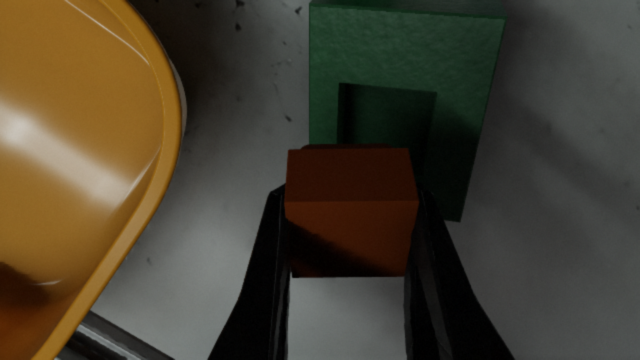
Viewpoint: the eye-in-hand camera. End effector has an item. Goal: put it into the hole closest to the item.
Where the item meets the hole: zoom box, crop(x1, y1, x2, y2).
crop(270, 50, 530, 310)
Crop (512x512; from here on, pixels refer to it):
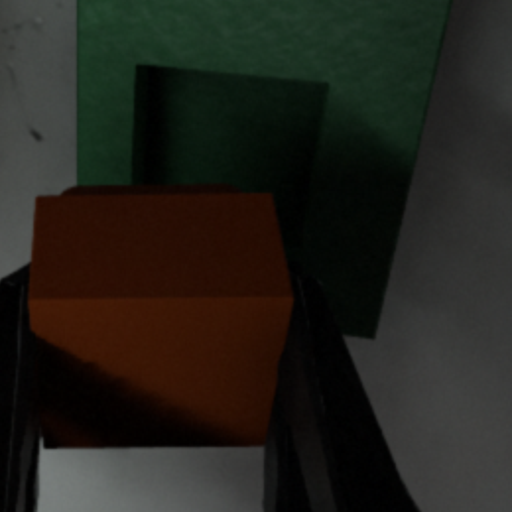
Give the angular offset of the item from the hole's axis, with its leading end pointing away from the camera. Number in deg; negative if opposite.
-9
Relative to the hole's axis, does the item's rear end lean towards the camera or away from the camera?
Away
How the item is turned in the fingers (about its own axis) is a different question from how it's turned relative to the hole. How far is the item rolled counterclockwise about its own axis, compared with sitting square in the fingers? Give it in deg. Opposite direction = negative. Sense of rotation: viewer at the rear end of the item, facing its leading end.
0
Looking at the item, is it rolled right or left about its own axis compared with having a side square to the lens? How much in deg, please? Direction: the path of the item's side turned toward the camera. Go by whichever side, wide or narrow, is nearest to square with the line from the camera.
Right, 4°
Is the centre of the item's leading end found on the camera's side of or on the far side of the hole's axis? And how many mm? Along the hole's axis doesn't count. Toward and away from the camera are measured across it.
Camera's side, 1.8 mm
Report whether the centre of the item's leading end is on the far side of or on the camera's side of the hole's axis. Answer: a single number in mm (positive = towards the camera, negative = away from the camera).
+1.8
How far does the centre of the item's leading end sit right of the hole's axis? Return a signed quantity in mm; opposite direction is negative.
-7.3
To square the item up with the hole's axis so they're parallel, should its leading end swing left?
No
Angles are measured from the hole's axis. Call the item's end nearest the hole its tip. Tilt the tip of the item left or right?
Right
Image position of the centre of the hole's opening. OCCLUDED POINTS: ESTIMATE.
[222, 159]
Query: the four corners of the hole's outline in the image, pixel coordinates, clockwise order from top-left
[135, 63], [329, 82], [302, 249], [129, 226]
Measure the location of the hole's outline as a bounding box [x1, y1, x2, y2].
[129, 63, 329, 249]
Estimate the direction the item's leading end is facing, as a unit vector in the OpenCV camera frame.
[0.00, -0.71, 0.71]
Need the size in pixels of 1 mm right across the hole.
5.4
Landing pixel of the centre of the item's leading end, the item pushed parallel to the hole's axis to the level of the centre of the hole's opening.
[186, 140]
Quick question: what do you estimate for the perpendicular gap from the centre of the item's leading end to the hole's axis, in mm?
7.5 mm
